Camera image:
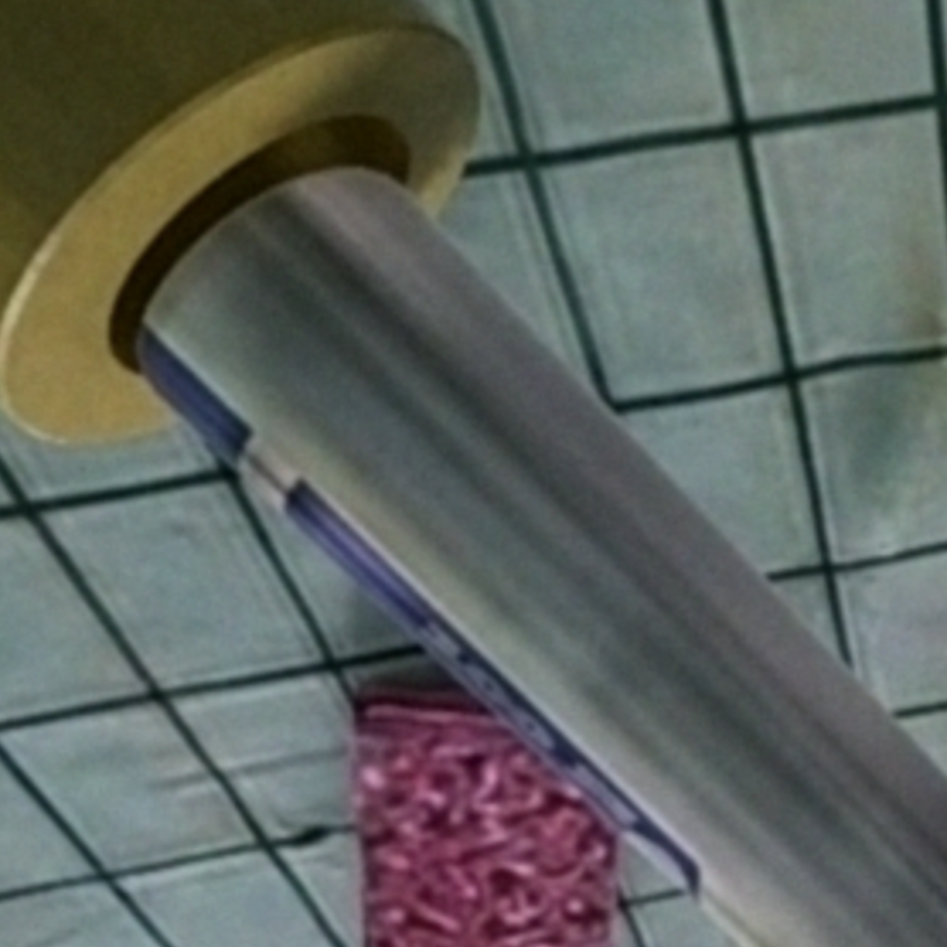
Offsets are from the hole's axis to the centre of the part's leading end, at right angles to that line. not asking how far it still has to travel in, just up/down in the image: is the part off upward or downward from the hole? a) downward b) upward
a
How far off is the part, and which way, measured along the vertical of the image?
2.0 mm toward the bottom
